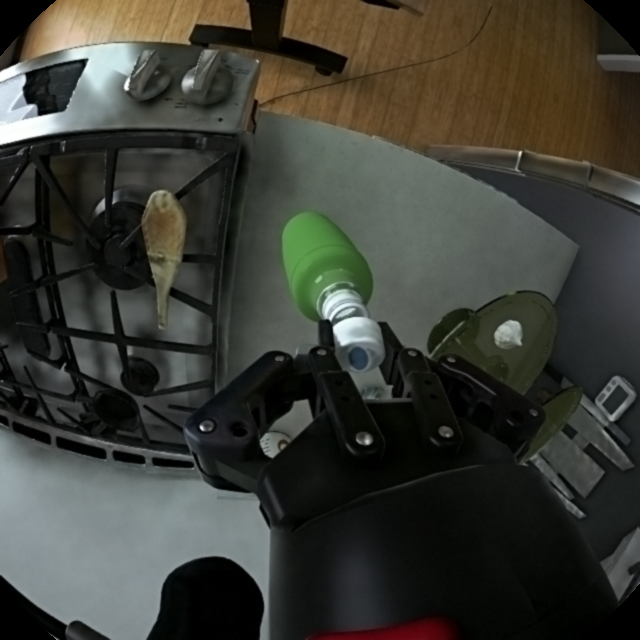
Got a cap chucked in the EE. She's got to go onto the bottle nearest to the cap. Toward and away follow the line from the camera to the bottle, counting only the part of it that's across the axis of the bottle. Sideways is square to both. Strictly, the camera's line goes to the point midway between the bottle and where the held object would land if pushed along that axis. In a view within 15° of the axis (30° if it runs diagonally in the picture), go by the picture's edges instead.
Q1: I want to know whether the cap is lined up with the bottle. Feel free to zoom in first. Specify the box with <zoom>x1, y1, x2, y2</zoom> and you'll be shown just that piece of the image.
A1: <zoom>310, 270, 410, 370</zoom>
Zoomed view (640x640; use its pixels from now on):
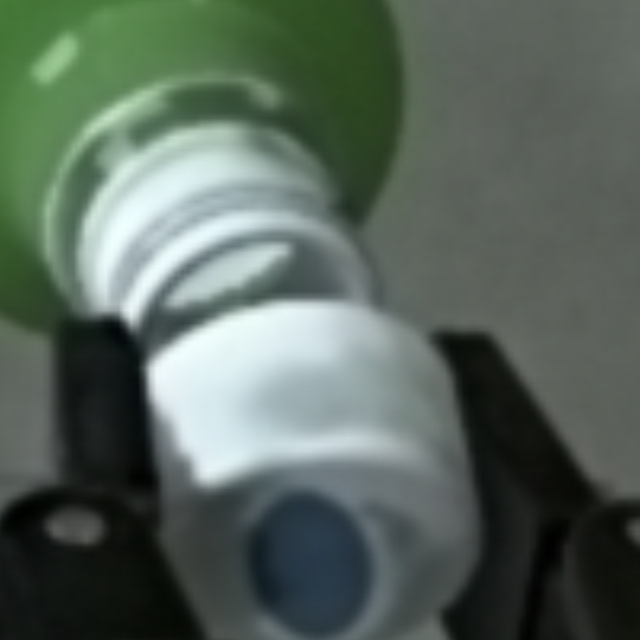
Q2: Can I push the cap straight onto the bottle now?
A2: No. Swing the cap's back end 12° right and 7° towards the camera, pivoting on its leading end. Shift the cap 2.0 mm away from the camera. Then push it straight on.
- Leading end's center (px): [289, 421]
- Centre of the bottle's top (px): [259, 344]
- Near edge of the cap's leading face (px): [231, 311]
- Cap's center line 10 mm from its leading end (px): [302, 506]
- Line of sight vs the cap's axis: 48°
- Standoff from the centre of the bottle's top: 15.1 mm
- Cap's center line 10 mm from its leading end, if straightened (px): [320, 487]
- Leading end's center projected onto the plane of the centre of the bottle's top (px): [246, 332]
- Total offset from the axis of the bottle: 2.1 mm
